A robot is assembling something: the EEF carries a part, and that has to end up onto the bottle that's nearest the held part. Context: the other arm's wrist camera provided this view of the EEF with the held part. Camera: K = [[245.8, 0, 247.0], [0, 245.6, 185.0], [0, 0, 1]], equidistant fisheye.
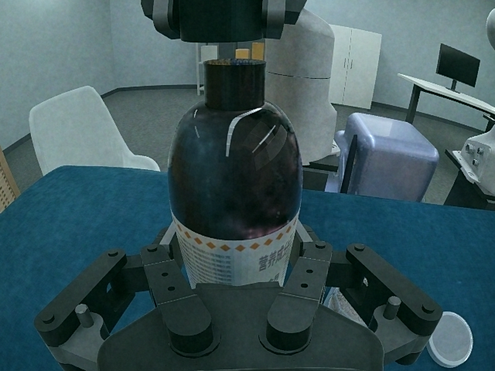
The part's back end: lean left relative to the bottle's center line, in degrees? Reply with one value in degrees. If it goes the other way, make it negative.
0
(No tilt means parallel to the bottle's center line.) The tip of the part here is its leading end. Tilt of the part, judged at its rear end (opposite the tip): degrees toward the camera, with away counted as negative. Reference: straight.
7°
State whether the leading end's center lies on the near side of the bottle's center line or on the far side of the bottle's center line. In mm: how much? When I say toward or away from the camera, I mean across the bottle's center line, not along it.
Hard to tell from this view: somewhere between 14.0 mm to the near side and 3.0 mm to the far side. I'd look again from closer, or from another side.
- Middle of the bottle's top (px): [234, 61]
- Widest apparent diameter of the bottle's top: 64 px
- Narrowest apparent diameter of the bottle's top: 6 px
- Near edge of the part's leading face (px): [220, 42]
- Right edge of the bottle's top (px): [266, 61]
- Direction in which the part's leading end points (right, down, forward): [-0.02, 0.74, 0.67]
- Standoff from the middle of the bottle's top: 9.6 mm
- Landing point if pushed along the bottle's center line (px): [222, 63]
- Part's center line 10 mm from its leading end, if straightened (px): [221, 9]
